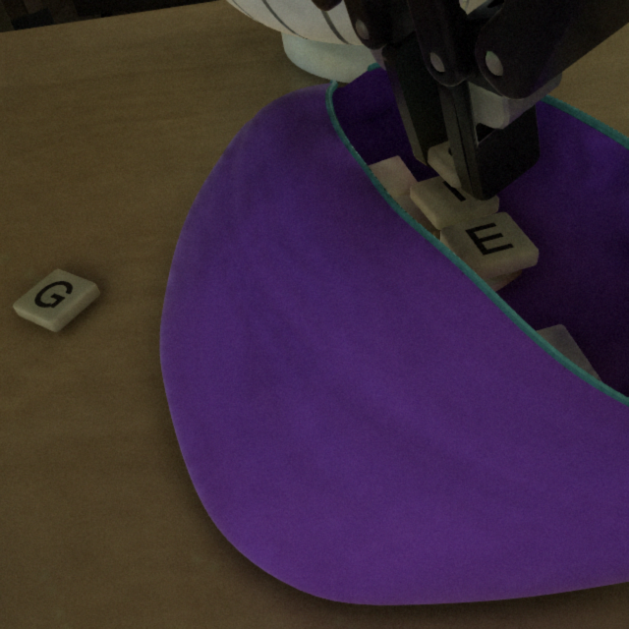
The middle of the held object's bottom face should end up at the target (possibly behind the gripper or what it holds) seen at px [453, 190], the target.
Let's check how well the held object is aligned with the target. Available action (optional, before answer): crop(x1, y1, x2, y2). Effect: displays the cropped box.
crop(330, 20, 550, 240)
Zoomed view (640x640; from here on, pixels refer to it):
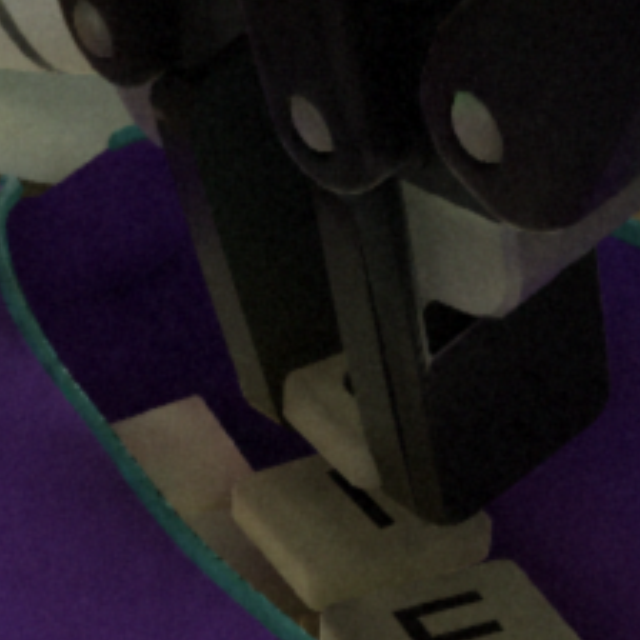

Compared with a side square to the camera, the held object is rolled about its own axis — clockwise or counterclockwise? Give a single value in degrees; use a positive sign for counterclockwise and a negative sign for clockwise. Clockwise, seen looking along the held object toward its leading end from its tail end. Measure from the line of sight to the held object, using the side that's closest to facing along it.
+32

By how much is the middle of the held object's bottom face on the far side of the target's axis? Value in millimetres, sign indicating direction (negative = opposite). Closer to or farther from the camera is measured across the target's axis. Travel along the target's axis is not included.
+4.2

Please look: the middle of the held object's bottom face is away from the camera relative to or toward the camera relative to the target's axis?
away

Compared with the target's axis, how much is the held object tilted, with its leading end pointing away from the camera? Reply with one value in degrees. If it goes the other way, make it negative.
-2

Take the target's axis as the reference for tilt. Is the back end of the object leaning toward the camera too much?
No

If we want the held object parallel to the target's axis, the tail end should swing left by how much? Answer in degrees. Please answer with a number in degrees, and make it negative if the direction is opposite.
+3
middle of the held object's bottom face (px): [399, 423]
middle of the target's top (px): [359, 496]
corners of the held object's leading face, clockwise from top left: [265, 402], [437, 359], [542, 446], [358, 495]
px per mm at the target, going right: 10.7
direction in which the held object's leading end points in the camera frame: [0.08, 0.73, 0.68]
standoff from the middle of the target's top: 5.3 mm
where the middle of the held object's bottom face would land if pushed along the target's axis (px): [397, 471]
